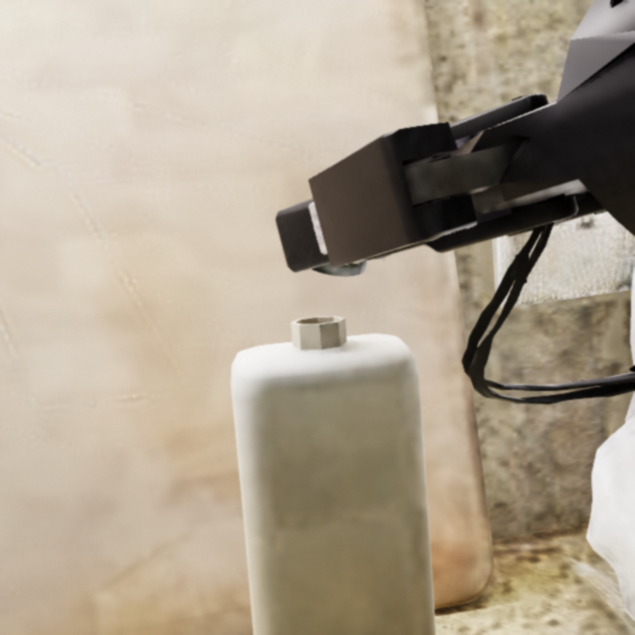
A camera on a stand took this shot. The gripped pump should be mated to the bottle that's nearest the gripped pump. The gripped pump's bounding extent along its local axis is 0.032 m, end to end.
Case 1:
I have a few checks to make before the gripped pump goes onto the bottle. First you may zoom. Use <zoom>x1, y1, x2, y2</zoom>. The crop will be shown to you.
<zoom>270, 210, 430, 370</zoom>
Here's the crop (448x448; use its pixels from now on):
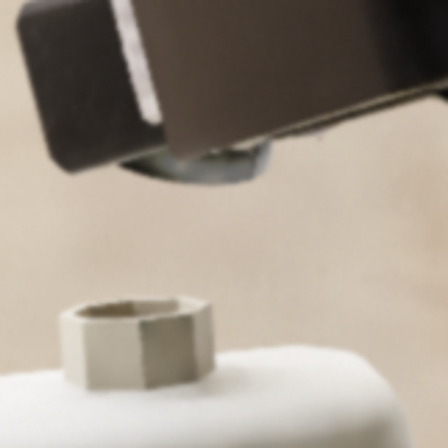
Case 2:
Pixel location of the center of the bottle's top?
[135, 308]
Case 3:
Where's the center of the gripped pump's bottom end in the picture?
[178, 152]
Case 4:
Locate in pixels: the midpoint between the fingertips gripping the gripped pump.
[143, 81]
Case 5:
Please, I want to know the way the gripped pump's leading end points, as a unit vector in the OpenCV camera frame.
[-0.16, 0.92, 0.35]
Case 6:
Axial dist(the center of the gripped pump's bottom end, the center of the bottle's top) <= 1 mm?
no
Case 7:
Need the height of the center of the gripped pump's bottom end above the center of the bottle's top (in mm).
20.5 mm
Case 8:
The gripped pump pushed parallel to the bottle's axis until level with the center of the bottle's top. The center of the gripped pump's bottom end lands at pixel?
[190, 311]
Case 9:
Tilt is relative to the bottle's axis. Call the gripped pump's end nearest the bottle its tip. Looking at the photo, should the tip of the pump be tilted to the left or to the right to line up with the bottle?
To the right.
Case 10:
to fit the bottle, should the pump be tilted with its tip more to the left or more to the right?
right
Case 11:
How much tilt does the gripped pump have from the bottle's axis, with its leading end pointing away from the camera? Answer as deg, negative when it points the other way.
+13
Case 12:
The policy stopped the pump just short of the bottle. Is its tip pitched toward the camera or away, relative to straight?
Its tip is pitched away from the camera.
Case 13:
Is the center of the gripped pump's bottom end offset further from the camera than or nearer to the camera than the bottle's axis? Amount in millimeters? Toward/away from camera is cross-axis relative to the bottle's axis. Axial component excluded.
Unclear from this view: probably between 13.0 mm nearer and 2.0 mm nearer. A closer look or another angle would help.
